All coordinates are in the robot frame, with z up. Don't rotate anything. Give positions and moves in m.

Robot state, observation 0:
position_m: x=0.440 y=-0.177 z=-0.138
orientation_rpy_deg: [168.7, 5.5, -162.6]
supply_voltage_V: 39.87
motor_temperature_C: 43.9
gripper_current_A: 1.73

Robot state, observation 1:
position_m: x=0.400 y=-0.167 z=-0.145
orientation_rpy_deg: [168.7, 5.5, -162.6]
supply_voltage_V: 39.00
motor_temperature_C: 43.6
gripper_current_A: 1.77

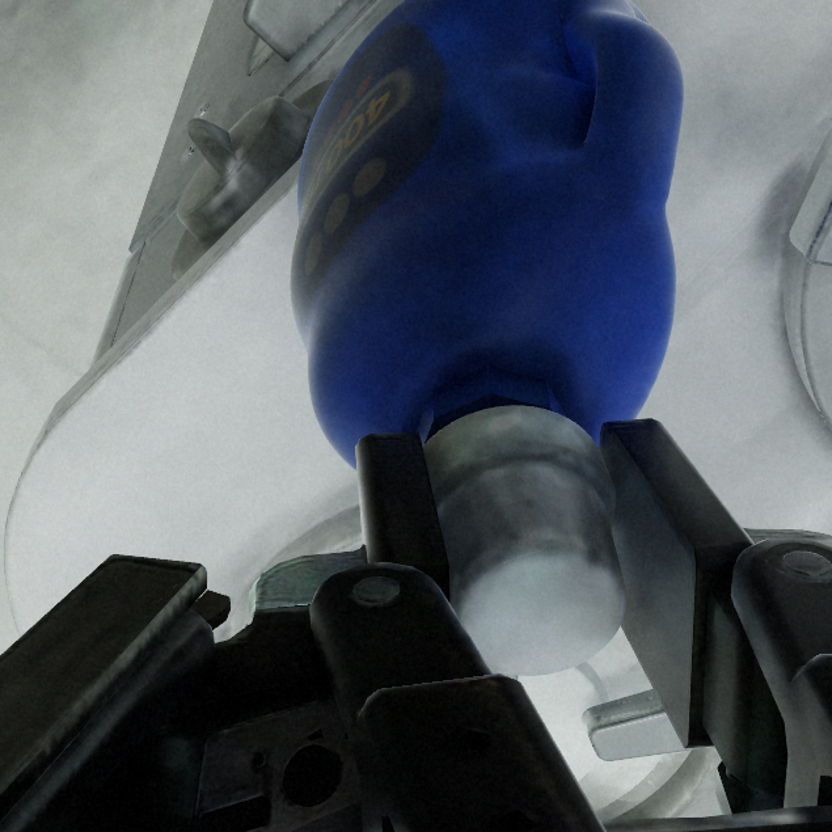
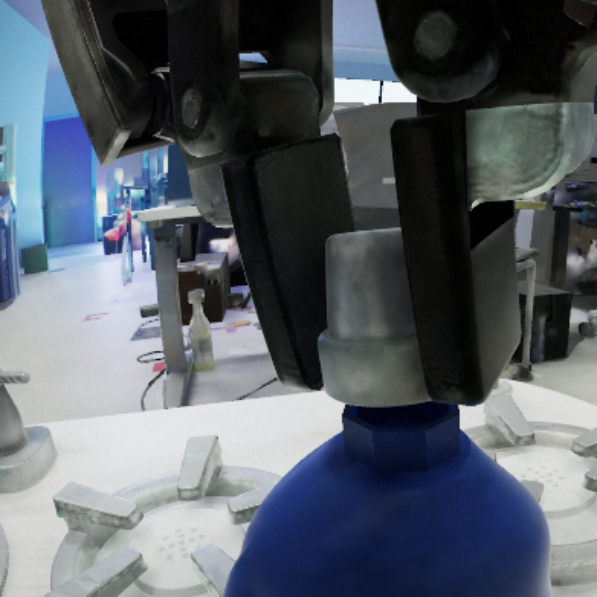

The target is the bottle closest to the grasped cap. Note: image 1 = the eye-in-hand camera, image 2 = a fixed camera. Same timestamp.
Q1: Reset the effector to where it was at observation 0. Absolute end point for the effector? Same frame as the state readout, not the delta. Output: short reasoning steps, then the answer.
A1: Now at x=0.400 y=-0.167 z=-0.145
Move by x=0.040 y=-0.010 z=0.007
x: 0.400 + 0.040 = 0.440
y: -0.167 - 0.010 = -0.177
z: -0.145 + 0.007 = -0.138
Final answer: x=0.440 y=-0.177 z=-0.138
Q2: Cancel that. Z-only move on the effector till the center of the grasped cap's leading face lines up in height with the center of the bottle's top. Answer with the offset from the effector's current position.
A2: x=0.000 y=0.000 z=-0.003
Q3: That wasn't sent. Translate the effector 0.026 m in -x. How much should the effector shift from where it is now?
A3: x=-0.026 y=0.000 z=0.000
